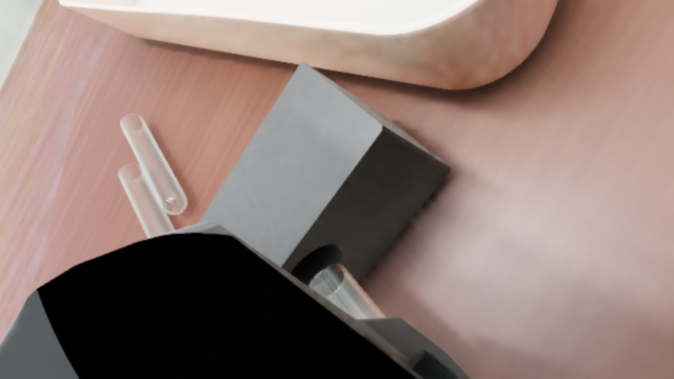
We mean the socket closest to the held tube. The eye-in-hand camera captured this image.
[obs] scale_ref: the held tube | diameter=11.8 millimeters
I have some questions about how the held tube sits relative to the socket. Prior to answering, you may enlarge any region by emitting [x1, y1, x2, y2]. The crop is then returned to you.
[270, 210, 390, 330]
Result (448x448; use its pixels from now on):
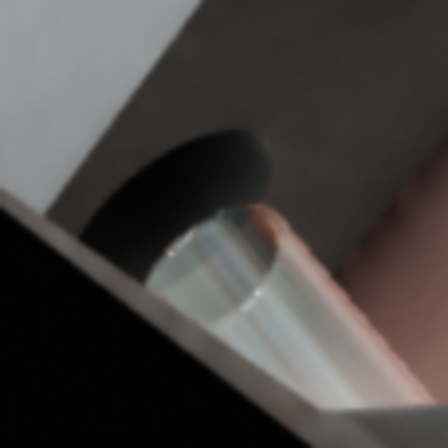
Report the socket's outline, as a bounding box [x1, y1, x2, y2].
[66, 130, 272, 307]
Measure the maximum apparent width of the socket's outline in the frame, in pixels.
247
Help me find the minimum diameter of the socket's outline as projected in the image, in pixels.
112
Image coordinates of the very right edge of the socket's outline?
[269, 144]
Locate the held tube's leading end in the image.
[213, 270]
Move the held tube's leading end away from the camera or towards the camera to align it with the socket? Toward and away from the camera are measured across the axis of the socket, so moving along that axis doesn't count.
towards
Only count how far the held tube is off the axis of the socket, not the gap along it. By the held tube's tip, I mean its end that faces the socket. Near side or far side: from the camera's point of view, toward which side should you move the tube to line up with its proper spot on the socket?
Near side
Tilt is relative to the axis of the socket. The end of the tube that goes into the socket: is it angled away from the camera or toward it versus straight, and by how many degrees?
Away from the camera, 8.6°
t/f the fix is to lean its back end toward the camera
false
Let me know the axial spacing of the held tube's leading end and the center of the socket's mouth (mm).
2.2
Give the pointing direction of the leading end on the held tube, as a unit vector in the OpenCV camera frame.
[-0.53, -0.51, 0.67]
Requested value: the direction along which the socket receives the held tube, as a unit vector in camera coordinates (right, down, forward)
[-0.57, -0.60, 0.56]
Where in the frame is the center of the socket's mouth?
[173, 220]
